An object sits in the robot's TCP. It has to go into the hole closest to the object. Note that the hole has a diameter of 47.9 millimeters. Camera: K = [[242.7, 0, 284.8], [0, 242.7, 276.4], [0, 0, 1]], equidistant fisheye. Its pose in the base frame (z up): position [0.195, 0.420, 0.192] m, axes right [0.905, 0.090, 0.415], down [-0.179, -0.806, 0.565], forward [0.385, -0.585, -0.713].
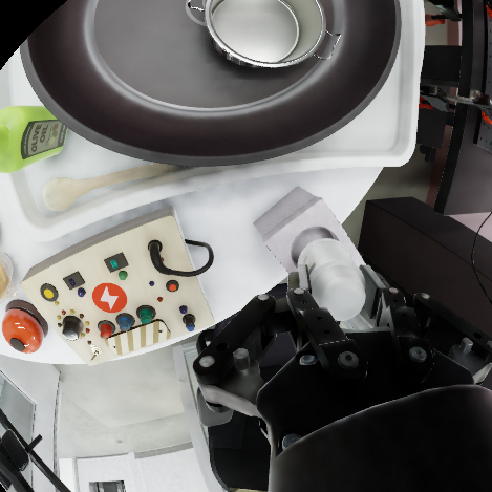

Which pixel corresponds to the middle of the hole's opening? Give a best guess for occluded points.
(316, 251)

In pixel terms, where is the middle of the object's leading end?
(325, 265)

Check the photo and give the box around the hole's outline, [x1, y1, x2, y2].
[291, 226, 340, 275]

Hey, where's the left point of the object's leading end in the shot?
(297, 265)

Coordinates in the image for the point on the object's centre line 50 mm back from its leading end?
(336, 288)

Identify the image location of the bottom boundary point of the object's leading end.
(323, 290)

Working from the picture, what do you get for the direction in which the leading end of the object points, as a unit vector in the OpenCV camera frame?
[0.00, -0.34, 0.94]

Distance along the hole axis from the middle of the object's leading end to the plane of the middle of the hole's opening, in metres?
Can't tell exactly from this far: roughly 0.0060 to 0.0300 m. A closer look would help.

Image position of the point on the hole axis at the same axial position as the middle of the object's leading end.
(323, 260)

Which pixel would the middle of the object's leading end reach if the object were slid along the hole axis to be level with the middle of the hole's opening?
(317, 256)

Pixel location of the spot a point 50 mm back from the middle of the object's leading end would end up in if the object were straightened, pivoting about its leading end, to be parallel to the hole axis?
(344, 290)

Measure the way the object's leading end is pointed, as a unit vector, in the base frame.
[0.42, -0.28, -0.86]

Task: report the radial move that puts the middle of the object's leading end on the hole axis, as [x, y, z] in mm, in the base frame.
[-1.4, 4.4, -1.7]

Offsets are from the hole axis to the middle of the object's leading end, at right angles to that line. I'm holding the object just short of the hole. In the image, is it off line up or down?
down

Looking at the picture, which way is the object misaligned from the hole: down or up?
Down

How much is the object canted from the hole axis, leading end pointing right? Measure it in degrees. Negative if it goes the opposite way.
+6

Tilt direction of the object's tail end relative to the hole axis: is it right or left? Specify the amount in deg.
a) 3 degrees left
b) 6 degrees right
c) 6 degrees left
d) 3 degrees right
c

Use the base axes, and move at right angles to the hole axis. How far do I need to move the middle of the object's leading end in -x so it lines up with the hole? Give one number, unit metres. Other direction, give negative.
+0.0014

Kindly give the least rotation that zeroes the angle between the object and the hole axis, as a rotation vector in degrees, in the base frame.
[2, 6, -1]

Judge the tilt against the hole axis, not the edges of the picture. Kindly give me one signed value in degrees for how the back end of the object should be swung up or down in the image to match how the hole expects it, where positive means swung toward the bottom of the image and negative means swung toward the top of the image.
+2°

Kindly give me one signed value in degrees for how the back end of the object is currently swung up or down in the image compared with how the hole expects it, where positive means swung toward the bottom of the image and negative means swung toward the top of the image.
-2°
